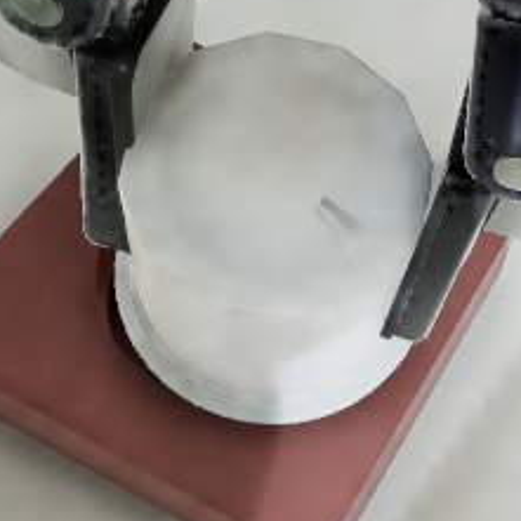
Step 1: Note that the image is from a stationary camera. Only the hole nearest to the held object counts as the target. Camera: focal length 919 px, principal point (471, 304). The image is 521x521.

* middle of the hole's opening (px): (252, 266)
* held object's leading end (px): (277, 272)
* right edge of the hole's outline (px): (398, 256)
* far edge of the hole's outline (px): (242, 147)
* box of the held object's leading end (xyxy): [116, 131, 426, 424]
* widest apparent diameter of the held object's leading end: 311 px
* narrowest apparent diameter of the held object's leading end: 292 px
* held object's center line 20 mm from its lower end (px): (279, 235)
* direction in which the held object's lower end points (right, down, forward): [-0.21, 0.24, 0.95]
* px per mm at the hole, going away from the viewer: 5.0
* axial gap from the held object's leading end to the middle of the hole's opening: 7 mm
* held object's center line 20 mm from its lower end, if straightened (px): (273, 206)
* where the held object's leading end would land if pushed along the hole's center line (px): (278, 291)
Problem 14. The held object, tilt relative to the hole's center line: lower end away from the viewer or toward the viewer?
away
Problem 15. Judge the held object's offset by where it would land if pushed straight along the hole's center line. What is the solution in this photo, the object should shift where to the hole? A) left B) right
A
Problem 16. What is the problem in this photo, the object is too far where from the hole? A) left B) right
B
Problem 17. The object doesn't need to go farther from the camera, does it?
Yes, it does.
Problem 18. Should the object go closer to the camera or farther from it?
Farther
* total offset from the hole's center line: 7 mm
